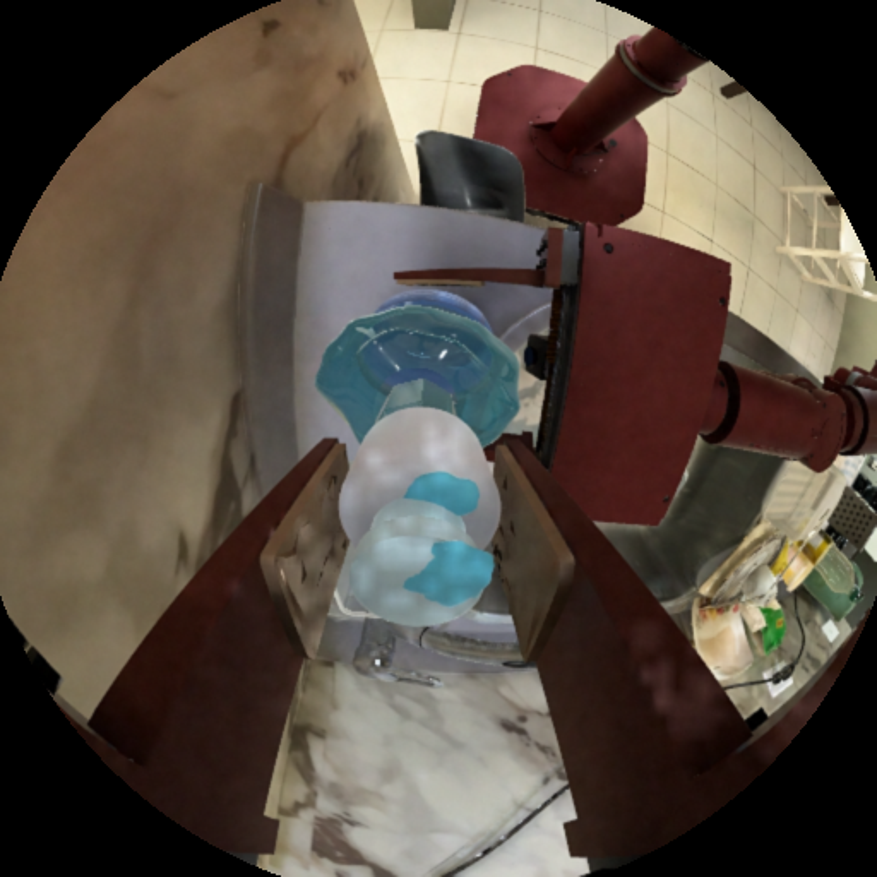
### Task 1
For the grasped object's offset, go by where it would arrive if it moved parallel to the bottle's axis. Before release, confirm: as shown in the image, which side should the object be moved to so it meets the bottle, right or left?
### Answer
Left

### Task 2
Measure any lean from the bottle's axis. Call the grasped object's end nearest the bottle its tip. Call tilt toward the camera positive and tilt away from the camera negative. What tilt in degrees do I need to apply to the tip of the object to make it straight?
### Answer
+7°

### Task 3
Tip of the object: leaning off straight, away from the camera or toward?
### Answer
Away

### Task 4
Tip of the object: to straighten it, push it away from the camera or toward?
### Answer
Toward
